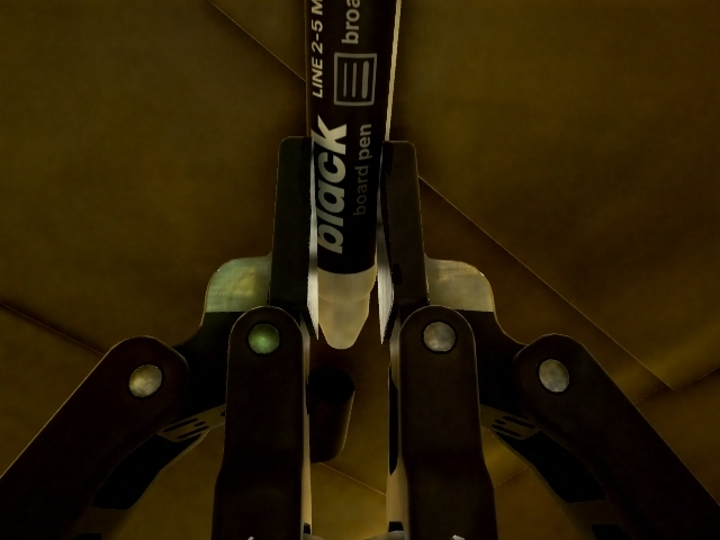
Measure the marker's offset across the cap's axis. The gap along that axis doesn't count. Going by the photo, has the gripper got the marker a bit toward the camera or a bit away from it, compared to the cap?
A bit away from the camera, 2.3 mm.
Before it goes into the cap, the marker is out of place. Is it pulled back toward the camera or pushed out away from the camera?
Pushed out
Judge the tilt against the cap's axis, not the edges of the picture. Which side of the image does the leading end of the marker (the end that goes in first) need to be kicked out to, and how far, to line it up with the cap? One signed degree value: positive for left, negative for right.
9.6°
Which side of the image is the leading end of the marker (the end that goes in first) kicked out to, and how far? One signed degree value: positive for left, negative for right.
-9.6°
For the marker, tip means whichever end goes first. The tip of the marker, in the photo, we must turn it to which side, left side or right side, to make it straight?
left
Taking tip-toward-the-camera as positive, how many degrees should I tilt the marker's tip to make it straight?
3.7 degrees
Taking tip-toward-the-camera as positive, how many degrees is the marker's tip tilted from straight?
-3.7 degrees
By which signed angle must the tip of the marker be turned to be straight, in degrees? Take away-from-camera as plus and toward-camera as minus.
-3.7°
